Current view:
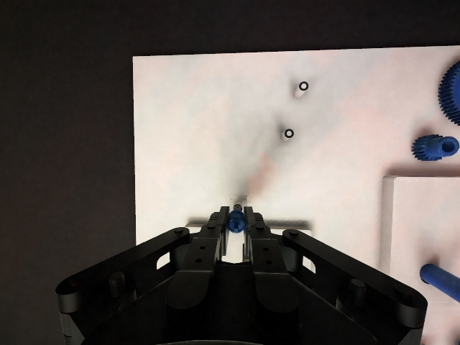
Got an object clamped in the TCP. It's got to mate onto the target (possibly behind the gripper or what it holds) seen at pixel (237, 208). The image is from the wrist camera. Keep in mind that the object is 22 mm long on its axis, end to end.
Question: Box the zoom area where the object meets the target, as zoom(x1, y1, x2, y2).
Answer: zoom(180, 160, 280, 260)
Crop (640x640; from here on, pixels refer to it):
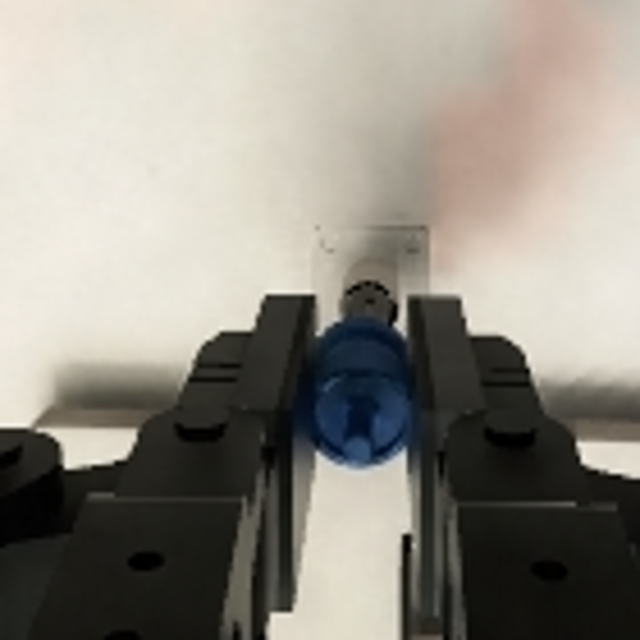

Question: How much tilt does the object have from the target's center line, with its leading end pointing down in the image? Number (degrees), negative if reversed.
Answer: -11

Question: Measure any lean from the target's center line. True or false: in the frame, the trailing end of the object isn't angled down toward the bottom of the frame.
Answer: False

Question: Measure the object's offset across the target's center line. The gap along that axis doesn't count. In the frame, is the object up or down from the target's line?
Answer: It's down from the line in the frame.
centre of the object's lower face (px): (362, 362)
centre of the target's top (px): (369, 309)
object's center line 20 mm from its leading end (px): (359, 439)
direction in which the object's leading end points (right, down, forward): [0.05, -0.23, 0.97]
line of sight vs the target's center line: 13 deg
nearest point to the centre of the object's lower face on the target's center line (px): (368, 312)
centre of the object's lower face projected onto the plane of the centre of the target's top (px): (363, 359)
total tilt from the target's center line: 11 deg
